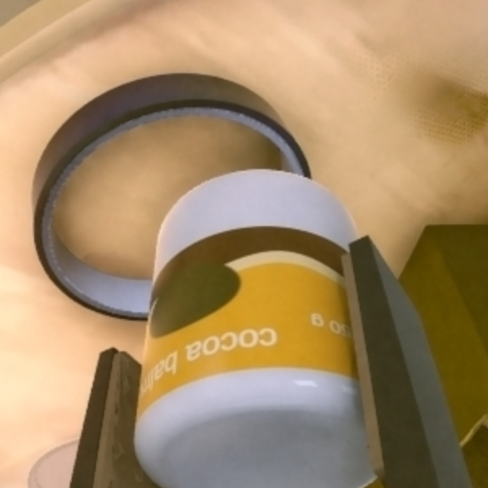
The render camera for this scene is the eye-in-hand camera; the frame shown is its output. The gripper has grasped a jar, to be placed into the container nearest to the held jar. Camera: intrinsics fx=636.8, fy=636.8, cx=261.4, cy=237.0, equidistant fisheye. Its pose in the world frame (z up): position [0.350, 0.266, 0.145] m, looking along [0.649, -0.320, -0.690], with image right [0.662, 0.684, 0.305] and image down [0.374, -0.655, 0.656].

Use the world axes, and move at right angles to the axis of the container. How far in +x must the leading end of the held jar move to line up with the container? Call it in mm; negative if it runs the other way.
-6

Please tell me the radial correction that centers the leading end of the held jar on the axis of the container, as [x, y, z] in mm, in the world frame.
[-6.4, -16.5, 0.0]

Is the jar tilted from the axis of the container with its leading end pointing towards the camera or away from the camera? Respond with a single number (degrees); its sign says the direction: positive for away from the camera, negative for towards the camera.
4

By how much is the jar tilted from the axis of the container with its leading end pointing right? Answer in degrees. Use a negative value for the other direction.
15

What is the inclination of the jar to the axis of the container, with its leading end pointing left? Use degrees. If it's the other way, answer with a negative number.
-15

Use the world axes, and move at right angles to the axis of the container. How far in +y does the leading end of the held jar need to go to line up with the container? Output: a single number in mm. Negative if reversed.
-17

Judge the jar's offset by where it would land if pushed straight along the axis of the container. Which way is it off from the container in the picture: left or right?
Right

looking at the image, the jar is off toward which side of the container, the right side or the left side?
the right side

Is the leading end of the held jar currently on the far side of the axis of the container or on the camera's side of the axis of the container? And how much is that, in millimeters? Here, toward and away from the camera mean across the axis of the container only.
camera's side, 3 mm

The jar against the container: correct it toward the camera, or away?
away

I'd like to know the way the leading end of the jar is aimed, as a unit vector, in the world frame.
[0.19, 0.18, -0.96]

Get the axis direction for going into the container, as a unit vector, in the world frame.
[0.00, 0.00, -1.00]

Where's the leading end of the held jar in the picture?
(257, 247)

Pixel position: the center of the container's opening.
(178, 226)

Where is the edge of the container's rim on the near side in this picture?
(135, 127)

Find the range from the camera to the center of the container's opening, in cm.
17.6 cm

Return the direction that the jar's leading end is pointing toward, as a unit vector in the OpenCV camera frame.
[-0.04, -0.68, 0.73]

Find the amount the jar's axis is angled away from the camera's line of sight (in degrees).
44 deg

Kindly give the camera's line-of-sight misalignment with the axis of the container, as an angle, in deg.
43 deg

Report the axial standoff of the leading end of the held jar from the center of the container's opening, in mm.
21 mm

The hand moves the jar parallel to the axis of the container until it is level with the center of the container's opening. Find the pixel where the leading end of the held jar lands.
(234, 195)
